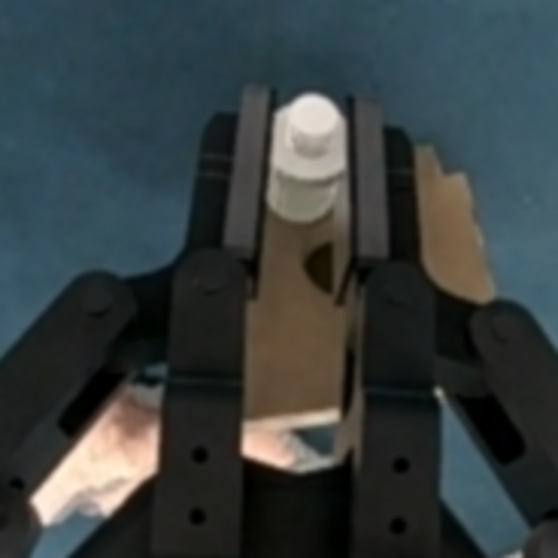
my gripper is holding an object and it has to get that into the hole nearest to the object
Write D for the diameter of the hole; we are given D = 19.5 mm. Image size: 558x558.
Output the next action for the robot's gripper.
Swing the object's back end 4 degrees left and 8 degrees toward the camera, pivoting on its leading end. Move the object 11.2 mm right and 7.3 mm toward the camera. Then push it straight in.
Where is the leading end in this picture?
[299, 193]
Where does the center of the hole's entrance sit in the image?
[344, 256]
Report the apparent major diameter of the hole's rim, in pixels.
86 px
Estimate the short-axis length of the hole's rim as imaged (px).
81 px
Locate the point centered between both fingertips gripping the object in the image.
[306, 145]
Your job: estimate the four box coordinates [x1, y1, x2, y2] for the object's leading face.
[264, 163, 334, 223]
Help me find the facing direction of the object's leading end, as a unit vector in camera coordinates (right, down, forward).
[-0.07, 0.61, 0.79]
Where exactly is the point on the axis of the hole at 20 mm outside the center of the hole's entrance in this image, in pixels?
[350, 225]
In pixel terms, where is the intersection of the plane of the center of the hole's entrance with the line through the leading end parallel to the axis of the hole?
[298, 221]
